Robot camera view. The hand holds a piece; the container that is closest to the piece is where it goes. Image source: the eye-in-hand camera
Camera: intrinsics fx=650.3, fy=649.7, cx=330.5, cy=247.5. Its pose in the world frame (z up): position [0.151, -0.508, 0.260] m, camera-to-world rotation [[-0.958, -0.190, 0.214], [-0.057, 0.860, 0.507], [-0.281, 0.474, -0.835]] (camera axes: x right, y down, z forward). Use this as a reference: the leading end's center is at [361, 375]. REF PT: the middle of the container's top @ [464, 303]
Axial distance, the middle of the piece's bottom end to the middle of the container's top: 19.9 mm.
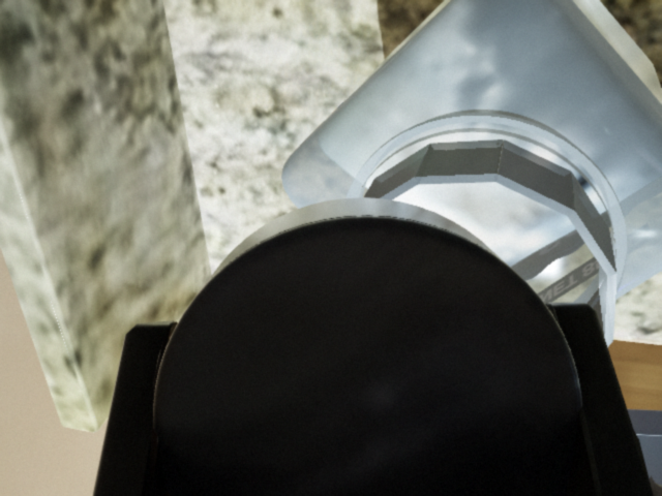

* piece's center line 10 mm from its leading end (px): [363, 402]
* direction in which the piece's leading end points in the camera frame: [0.01, -0.19, 0.98]
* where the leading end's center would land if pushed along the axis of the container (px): [387, 305]
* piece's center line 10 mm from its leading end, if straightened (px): [344, 419]
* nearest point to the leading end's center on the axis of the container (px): [449, 376]
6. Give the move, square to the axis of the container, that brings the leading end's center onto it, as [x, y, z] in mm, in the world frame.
[-13.1, -3.7, 0.0]
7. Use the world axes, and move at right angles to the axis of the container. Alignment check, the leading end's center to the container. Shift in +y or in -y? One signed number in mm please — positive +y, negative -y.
-3.7
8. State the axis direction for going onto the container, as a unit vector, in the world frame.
[0.00, 0.00, -1.00]
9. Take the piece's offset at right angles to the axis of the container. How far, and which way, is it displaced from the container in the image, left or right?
12.7 mm left
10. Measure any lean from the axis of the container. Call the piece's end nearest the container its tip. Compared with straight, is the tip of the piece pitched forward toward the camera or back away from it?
The tip is pitched back away from the camera.
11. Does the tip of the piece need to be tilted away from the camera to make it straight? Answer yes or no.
no
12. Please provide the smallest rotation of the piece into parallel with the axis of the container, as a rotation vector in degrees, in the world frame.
[-20, 14, 0]
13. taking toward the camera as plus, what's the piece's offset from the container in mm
-5.1 mm
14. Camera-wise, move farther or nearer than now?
Nearer
